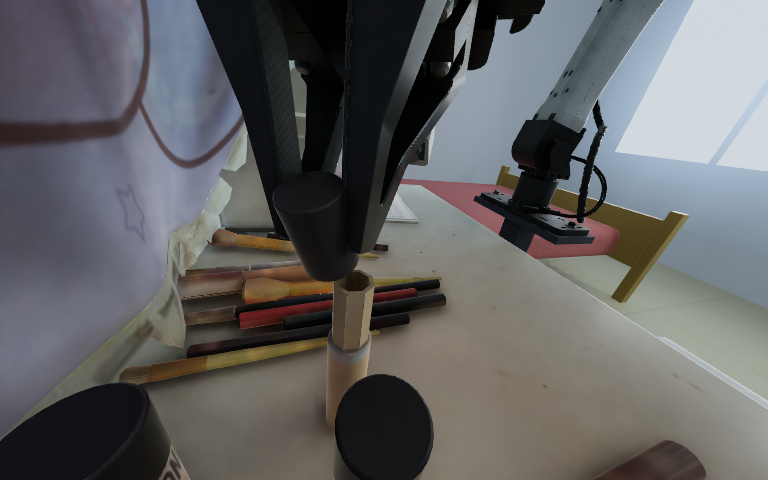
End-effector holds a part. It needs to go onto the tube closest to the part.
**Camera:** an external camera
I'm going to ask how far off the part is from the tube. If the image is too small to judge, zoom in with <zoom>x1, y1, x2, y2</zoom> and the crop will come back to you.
<zoom>280, 160, 450, 330</zoom>
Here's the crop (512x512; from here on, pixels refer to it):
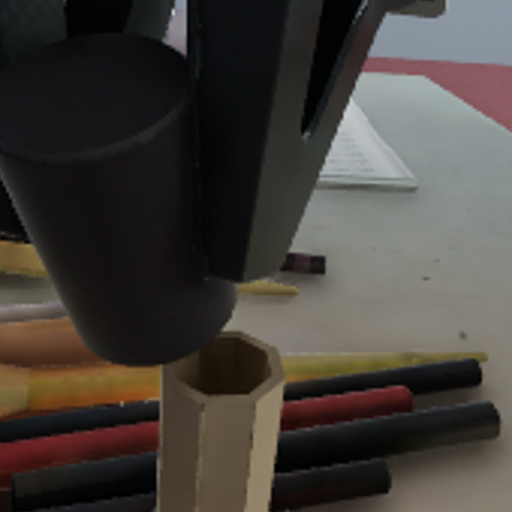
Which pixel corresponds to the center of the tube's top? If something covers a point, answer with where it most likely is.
[223, 364]
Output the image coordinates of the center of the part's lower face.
[157, 301]
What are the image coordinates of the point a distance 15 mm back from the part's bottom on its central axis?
[126, 206]
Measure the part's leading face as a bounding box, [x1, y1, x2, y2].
[75, 241, 238, 370]
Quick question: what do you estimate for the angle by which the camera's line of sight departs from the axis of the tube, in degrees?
53.4°
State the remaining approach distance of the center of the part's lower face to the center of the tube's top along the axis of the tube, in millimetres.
5 mm
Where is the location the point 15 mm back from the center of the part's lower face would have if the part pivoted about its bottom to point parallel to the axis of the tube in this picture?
[160, 178]
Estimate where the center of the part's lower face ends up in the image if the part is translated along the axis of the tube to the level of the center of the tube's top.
[156, 336]
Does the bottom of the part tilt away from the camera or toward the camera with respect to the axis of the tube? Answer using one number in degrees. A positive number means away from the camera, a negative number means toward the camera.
+19.7
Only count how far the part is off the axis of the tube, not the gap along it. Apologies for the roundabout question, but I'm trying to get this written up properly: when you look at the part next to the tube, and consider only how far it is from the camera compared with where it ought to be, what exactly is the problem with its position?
It's too far from the camera
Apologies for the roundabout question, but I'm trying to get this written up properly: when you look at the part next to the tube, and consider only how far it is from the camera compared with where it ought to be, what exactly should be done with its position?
Move it closer to the camera
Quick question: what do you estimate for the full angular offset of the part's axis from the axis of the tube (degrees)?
22.7°
